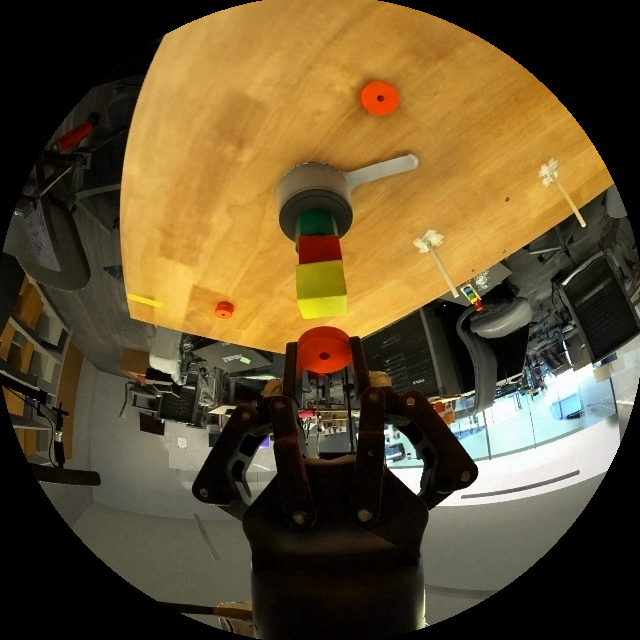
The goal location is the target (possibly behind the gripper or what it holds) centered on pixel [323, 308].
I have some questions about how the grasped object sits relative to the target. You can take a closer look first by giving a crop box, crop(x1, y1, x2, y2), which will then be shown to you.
crop(260, 280, 360, 380)
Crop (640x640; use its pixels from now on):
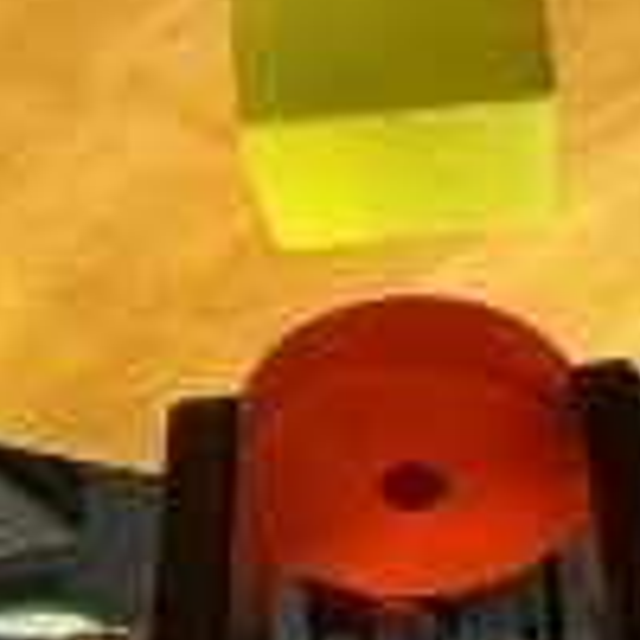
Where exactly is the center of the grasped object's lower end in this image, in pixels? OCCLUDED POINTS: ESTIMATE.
(410, 417)
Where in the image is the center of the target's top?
(407, 182)
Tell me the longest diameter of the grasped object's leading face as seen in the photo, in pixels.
346
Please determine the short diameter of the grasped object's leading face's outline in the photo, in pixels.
237
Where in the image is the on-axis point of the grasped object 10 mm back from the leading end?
(414, 490)
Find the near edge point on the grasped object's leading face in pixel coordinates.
(400, 288)
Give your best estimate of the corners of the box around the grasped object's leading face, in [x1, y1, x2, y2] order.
[237, 288, 583, 526]
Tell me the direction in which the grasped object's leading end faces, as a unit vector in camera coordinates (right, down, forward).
[-0.03, -0.65, 0.76]
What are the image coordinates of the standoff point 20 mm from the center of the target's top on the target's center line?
(421, 344)
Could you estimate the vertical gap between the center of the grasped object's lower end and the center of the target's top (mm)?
27
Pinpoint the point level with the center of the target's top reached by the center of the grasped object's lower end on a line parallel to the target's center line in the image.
(392, 193)
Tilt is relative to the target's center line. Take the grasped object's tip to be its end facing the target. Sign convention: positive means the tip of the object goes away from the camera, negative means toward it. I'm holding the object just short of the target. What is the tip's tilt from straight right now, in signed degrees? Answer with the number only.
21.1
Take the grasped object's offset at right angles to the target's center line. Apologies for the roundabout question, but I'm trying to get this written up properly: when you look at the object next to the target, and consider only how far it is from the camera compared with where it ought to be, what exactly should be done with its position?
Move it closer to the camera
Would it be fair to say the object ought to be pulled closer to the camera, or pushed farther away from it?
pulled
